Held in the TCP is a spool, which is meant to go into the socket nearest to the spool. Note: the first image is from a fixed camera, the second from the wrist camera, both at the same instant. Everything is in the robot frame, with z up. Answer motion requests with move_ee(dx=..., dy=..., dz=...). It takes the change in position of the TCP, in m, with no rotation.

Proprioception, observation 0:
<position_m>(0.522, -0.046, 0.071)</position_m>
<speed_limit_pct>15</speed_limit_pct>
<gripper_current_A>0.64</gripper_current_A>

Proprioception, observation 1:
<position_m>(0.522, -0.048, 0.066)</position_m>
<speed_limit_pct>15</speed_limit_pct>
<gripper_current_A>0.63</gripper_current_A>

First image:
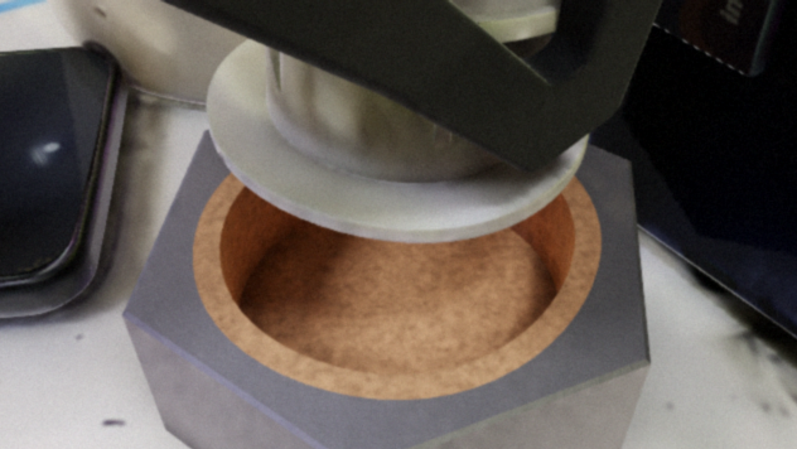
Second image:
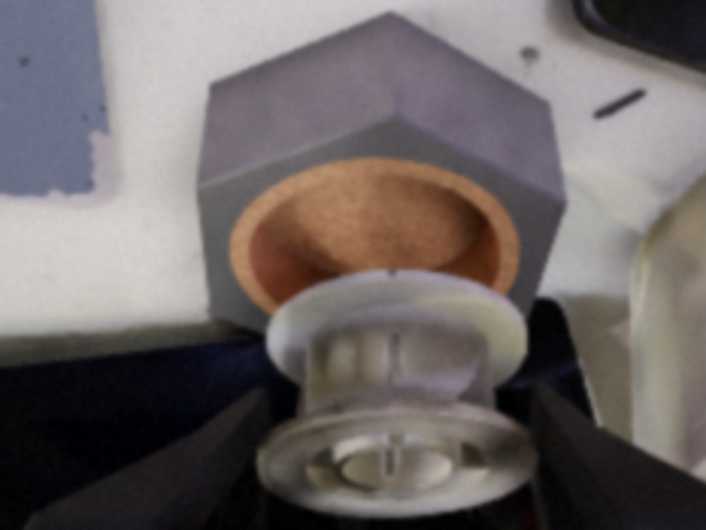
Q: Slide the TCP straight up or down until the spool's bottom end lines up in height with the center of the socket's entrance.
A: move_ee(dx=0.000, dy=0.000, dz=-0.020)
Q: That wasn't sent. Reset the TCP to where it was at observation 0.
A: move_ee(dx=0.000, dy=0.002, dz=0.005)
